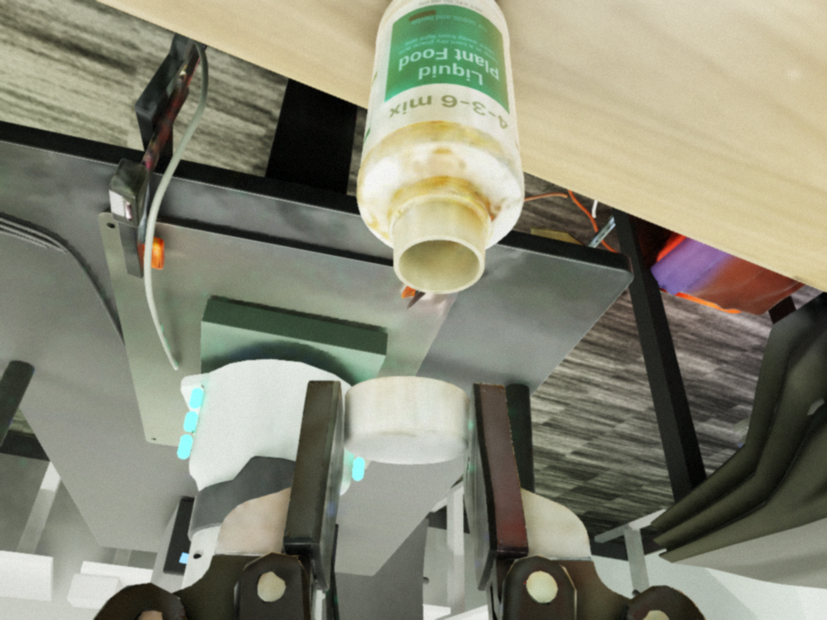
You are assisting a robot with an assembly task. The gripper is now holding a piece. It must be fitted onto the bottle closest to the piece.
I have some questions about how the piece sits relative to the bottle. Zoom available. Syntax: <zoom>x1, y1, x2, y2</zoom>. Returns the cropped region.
<zoom>220, 130, 600, 510</zoom>
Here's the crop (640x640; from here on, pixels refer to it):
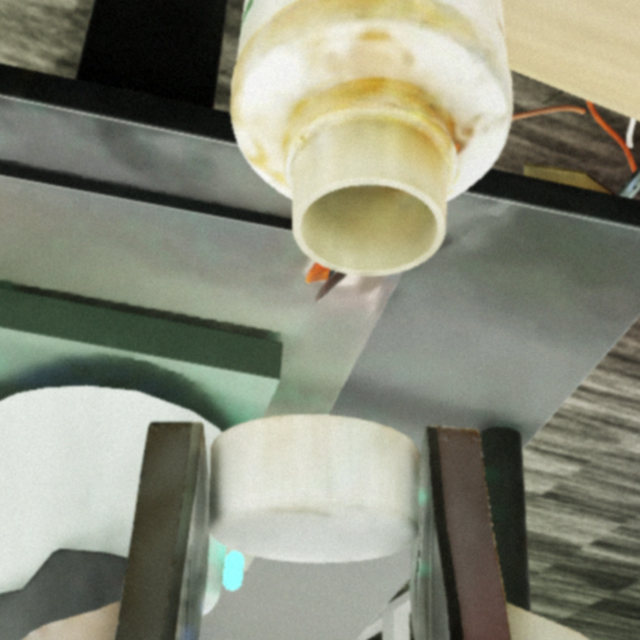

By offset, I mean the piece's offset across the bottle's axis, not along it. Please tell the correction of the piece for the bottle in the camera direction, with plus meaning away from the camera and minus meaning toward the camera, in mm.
-9 mm

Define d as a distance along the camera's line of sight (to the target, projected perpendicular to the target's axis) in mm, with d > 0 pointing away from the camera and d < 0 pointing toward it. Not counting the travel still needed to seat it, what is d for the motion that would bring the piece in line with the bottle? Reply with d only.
-9

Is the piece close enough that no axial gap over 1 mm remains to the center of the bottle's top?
no

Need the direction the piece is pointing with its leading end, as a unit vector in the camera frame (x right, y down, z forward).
[0.02, -0.88, 0.47]

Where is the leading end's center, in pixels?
[315, 451]

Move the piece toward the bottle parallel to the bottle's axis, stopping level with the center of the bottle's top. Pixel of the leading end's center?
[322, 271]

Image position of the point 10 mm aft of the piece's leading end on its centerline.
[313, 527]

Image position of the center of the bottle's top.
[369, 231]

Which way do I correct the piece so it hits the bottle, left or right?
right

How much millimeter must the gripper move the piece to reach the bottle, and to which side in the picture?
7 mm to the right

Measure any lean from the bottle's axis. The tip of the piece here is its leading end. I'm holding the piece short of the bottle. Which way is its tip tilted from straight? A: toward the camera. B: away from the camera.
A

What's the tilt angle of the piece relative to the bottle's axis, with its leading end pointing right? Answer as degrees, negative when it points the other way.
-0.5

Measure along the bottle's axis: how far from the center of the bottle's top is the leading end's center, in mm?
29 mm
